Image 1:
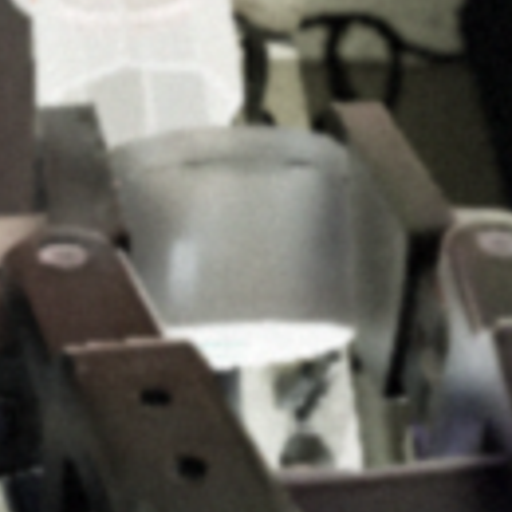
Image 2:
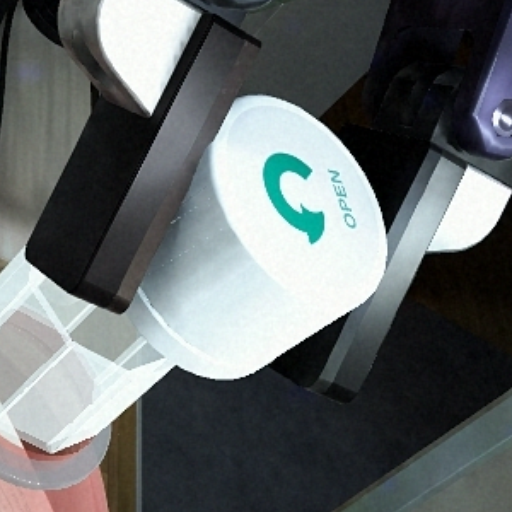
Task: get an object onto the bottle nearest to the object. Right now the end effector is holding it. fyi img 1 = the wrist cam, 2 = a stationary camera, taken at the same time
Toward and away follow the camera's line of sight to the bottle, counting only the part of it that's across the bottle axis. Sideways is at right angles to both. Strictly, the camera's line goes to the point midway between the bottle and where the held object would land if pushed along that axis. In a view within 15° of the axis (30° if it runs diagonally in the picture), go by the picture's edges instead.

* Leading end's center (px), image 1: (219, 163)
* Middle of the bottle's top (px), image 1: (140, 115)
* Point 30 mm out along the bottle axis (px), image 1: (160, 338)
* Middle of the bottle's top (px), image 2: (106, 298)
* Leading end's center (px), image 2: (193, 273)
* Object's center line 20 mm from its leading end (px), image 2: (289, 206)
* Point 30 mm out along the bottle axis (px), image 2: (246, 162)
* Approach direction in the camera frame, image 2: [-0.60, 0.57, 0.55]
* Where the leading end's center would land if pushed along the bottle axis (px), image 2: (156, 307)
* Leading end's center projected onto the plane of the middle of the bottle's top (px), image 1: (211, 103)
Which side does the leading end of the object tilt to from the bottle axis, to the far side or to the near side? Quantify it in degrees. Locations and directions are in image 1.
Near side, 10 deg
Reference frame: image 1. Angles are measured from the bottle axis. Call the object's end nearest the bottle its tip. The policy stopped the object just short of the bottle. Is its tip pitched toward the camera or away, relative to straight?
Its tip is pitched toward the camera.
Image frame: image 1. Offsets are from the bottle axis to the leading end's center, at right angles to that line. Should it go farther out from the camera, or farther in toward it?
Farther out from the camera, 0.7 mm.
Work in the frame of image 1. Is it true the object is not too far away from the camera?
Yes
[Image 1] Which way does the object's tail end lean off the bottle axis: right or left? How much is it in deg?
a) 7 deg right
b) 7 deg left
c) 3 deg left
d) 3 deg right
c
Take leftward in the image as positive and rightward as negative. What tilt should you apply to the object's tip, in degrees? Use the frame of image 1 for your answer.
3°
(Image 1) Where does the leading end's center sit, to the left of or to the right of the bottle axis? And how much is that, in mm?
Right, 9.1 mm
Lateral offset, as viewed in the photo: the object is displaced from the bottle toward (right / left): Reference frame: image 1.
Right
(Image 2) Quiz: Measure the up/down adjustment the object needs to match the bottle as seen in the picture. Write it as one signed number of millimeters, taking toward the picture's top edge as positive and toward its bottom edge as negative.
+5.8 mm
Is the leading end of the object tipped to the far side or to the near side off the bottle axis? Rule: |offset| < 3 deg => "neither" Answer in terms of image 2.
Far side
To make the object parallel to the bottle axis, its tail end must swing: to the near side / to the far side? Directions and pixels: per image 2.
Far side
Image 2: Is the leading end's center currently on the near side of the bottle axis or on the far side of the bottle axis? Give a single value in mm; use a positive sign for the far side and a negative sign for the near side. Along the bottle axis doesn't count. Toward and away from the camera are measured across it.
7.0
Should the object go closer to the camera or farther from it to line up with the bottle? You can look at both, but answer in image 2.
Closer
